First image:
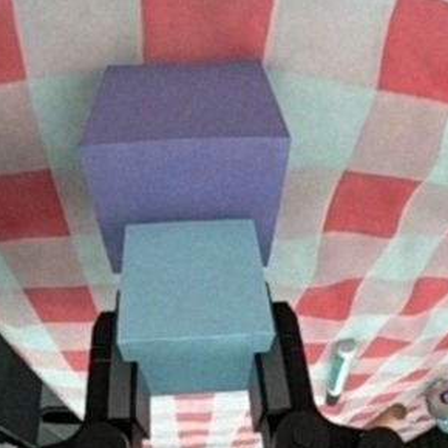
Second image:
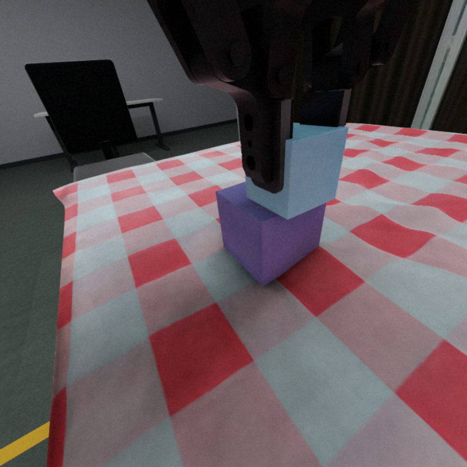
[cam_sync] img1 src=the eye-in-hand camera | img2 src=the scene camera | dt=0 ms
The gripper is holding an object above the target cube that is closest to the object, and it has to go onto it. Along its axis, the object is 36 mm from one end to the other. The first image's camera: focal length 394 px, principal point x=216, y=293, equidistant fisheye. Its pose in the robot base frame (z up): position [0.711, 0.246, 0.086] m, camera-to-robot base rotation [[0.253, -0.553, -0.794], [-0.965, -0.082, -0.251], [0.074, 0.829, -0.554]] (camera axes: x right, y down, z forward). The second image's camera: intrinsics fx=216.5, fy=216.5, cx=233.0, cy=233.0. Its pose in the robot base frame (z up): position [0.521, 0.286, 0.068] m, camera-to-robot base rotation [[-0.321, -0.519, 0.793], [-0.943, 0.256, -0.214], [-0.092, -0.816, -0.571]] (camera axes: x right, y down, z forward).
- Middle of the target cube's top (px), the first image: x=187, y=216
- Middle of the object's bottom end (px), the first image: x=191, y=261
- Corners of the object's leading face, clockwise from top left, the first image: x=125, y=224, x=253, y=218, x=243, y=291, x=141, y=297
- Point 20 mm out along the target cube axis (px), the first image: x=189, y=275
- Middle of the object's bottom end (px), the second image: x=288, y=198
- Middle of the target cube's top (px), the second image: x=268, y=191
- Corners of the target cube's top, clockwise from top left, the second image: x=214, y=191, x=273, y=171, x=329, y=192, x=261, y=222
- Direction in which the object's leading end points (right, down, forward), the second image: [0.09, 0.83, 0.56]
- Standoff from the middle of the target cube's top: 2 mm
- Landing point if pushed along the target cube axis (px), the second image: x=288, y=201
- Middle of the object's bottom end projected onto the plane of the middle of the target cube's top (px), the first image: x=190, y=257
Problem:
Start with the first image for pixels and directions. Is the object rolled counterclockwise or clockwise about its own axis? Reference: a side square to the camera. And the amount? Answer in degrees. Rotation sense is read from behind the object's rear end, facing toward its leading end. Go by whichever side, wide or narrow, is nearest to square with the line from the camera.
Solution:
0.8° clockwise
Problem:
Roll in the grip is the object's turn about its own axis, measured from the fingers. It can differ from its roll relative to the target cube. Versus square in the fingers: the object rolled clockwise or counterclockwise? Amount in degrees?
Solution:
1.3° clockwise
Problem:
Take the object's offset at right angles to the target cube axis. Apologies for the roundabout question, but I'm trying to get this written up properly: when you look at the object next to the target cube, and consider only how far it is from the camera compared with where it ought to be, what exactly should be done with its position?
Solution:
Move it closer to the camera
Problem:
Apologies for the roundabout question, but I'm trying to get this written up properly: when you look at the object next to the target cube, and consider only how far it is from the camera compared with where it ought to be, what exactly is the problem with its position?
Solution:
It's too far from the camera
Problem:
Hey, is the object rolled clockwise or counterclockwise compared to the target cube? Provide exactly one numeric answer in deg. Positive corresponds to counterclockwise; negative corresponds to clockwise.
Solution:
-0.4
